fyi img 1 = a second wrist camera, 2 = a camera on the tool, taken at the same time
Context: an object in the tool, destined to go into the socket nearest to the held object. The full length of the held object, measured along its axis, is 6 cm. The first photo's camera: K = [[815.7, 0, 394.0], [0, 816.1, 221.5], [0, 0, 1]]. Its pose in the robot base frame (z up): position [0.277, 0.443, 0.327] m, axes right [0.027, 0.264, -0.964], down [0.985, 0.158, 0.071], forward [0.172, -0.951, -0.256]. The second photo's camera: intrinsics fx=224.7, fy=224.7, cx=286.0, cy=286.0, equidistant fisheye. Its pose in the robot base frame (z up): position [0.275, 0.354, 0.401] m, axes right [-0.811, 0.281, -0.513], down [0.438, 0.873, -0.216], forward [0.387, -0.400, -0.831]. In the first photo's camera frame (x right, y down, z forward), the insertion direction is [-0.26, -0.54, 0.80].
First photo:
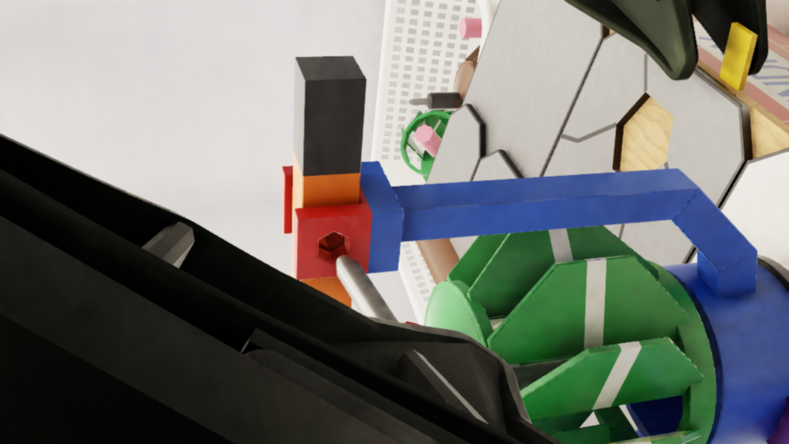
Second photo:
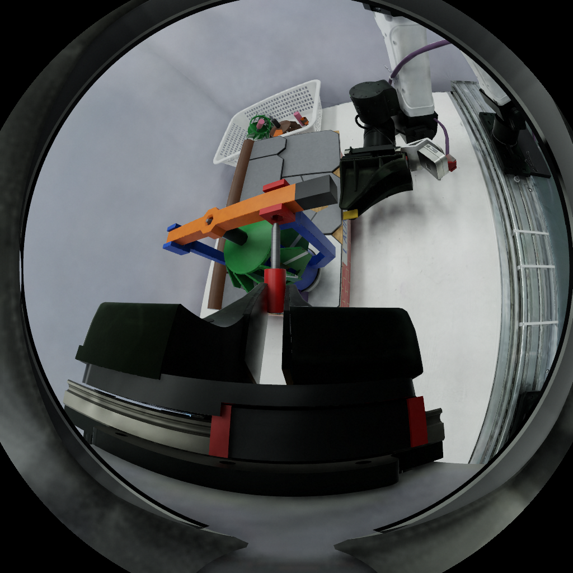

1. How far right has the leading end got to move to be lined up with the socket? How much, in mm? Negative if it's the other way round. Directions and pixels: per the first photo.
-1.0
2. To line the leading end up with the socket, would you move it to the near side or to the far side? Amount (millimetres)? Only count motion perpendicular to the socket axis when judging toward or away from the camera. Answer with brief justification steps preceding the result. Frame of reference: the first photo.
The first photo: leading end at (342, 259), socket at (333, 247)
The second photo: leading end at (276, 223), socket at (277, 218)
Let g be the gap along the axis, d the offset away from the first photo's camera, and s the offset to the right in the first photo
s ≈ 1.0 mm
In the first photo it looks 3.4 mm out along the axis: 0.6 g + 0.8 d = 3.4
In the second photo it looks 3.6 mm out along the axis: 0.87 g + 0.39 d + 0.28 s = 3.6
Solving: g = 2.9 mm, d = 2.1 mm
Final answer: 2.1 mm to the near side
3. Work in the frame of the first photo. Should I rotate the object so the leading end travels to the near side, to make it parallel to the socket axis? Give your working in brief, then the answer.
Leading end at (342, 259)
20 mm back along its center line: (376, 312)
If it were straight, that would be at (360, 312)
The difference has a component of 6.1 px to the far side
At about 3.37 px/mm, that's 6.1 / 3.37 = 1.8 mm
Its back end leans asin(1.8 / 20) = 5° that way, so its leading end points to the near side
Final answer: no
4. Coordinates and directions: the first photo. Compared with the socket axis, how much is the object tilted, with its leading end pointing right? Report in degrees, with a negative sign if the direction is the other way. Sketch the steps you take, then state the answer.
Leading end at (342, 259)
20 mm back along its center line: (376, 312)
If it were straight, that would be at (360, 312)
The difference has a component of 14.4 px right
At about 4.52 px/mm, that's 14.4 / 4.52 = 3.2 mm
Its back end leans asin(3.2 / 20) = 9° that way, so its leading end points left
Final answer: -9
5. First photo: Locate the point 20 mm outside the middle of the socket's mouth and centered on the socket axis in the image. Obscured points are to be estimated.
(351, 299)
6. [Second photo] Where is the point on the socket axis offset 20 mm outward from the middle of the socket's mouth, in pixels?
(274, 245)
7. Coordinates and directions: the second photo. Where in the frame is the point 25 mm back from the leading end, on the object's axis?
(275, 259)
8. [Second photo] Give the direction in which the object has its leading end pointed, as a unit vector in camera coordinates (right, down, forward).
[0.01, -1.00, 0.03]
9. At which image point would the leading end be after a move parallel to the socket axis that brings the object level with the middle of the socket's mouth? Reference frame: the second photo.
(276, 219)
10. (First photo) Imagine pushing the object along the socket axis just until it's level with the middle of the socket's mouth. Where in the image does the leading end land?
(339, 253)
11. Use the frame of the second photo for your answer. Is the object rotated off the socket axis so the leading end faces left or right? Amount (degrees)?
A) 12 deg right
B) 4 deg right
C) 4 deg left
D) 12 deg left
C
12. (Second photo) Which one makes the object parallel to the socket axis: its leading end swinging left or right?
right
